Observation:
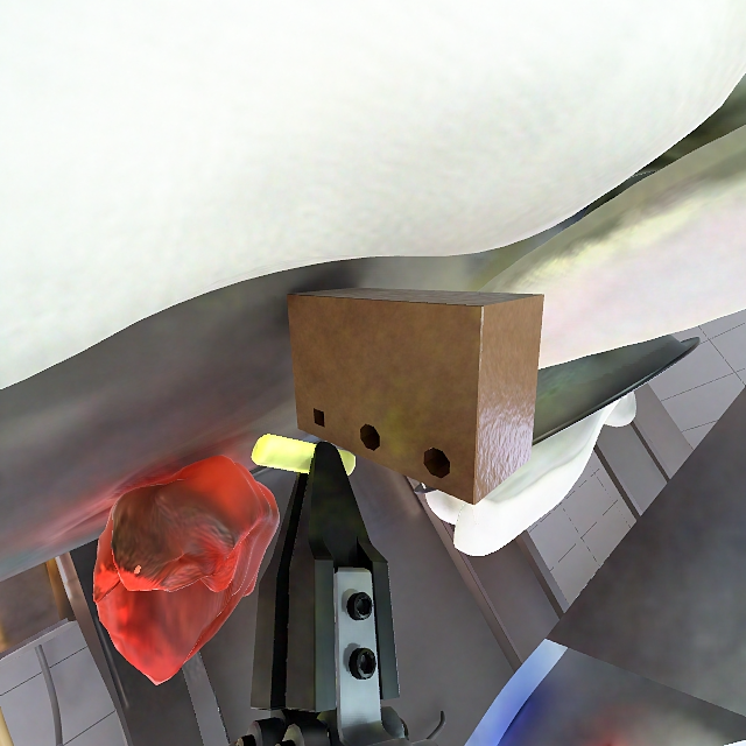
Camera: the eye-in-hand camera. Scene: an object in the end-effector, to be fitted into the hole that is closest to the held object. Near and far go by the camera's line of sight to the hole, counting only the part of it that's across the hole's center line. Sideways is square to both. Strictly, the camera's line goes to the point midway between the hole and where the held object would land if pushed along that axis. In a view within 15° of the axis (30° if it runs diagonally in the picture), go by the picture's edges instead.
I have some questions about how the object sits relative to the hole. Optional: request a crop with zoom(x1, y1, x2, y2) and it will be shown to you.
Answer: zoom(260, 410, 420, 570)
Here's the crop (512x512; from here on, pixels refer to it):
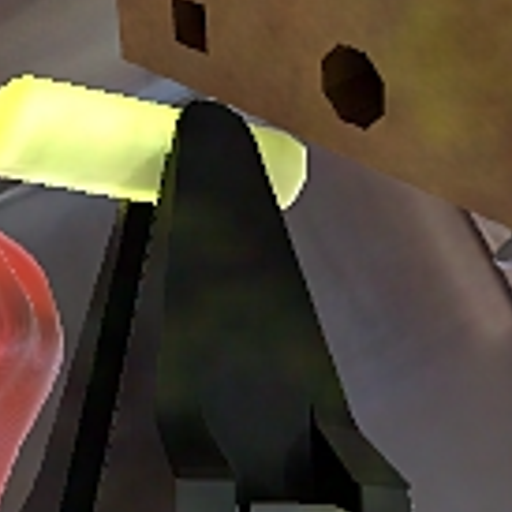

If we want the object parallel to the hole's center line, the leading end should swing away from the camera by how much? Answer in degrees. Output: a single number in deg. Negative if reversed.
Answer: 1

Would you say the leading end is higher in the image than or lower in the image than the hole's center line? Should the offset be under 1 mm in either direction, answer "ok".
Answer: Lower

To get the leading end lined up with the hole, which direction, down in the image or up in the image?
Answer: Up

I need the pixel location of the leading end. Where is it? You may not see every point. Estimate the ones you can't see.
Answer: (289, 175)

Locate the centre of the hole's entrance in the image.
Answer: (352, 86)

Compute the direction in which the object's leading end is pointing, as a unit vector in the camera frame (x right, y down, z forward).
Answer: [0.82, 0.28, 0.50]

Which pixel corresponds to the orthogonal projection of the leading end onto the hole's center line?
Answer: (270, 124)

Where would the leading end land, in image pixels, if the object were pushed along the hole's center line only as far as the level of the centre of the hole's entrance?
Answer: (370, 134)

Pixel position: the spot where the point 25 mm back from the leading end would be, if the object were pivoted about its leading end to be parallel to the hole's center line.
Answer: (69, 285)

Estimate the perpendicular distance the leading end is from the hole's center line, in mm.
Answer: 5.3 mm
